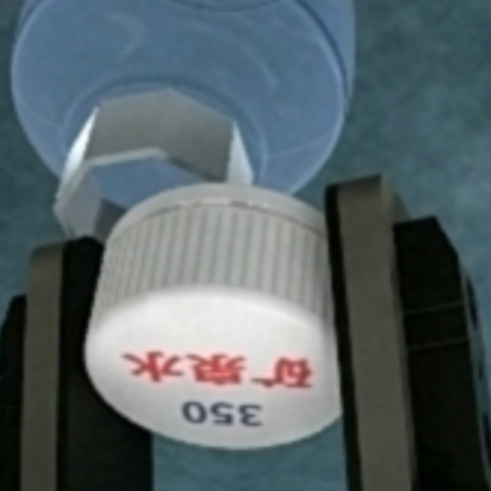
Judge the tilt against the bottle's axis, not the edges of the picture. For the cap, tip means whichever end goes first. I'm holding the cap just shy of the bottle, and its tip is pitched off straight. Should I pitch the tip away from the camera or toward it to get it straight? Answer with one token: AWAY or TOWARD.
AWAY
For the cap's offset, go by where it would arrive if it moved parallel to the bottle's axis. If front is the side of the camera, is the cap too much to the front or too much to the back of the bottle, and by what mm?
Too much to the front, 6 mm.
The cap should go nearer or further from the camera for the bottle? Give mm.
Further, 6 mm.
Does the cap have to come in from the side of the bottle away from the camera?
No
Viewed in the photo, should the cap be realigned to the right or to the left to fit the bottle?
Left
